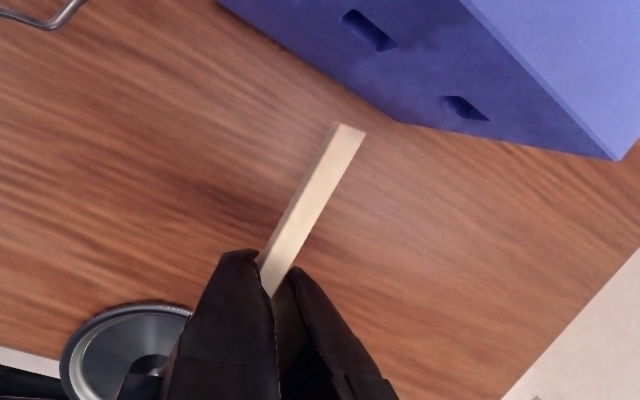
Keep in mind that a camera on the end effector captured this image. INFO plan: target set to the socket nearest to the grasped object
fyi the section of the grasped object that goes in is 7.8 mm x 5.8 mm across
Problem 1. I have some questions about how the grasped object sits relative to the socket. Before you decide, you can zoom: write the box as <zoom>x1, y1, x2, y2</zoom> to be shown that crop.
<zoom>270, 0, 540, 270</zoom>
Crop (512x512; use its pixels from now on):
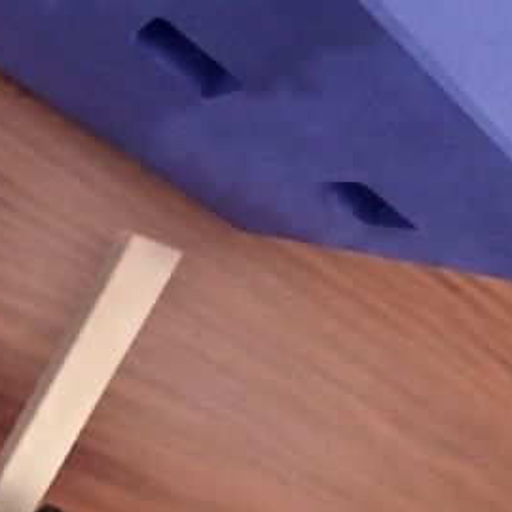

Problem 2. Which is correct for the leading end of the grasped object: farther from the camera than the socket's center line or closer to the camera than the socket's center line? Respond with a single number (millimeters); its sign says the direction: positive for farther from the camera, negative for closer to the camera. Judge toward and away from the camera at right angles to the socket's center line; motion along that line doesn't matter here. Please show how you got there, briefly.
Leading end at (155, 236), socket at (185, 62)
Gap along the axis ≈ 18.2 mm
Pushed straight in, it lands at (227, 106)
Its miss has a component of 15.6 px farther from the camera
Scale that way ≈ 3.25 px/mm
Offset = 15.6 / 3.25 = 4.8 mm
So: 4.8

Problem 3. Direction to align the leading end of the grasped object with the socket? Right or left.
Left
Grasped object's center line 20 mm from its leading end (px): (85, 366)
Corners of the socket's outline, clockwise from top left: (127, 39), (159, 14), (247, 87), (205, 100)
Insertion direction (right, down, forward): [0.48, -0.85, -0.20]
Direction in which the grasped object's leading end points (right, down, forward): [0.47, -0.86, -0.17]
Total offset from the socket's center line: 8.5 mm
